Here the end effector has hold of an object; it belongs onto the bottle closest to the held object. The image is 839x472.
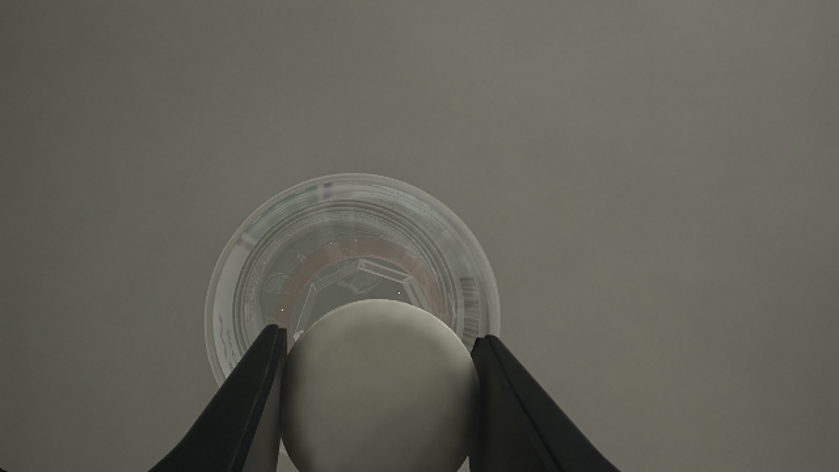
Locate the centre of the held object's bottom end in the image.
[376, 397]

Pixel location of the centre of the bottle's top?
[367, 331]

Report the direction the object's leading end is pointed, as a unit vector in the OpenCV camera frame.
[-0.11, 0.10, 0.99]

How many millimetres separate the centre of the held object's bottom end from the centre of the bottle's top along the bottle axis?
Hard to tell from nearly end-on: probably 2 to 16 mm. A look from the side would help.

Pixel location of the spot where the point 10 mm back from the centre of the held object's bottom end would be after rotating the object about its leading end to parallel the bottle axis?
[381, 407]

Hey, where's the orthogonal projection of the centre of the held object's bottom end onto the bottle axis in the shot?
[371, 336]

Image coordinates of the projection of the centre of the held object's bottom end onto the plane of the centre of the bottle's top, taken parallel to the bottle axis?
[371, 387]

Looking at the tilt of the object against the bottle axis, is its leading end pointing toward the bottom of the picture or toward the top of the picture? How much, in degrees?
2.5° down

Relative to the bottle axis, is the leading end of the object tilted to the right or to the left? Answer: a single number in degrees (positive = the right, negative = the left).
0.6

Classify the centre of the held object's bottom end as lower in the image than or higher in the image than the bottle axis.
lower

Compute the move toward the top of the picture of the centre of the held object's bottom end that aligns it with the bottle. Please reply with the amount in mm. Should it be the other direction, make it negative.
9

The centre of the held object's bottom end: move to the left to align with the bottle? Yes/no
yes

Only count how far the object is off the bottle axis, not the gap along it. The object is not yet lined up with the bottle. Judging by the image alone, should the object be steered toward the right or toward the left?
Toward the left
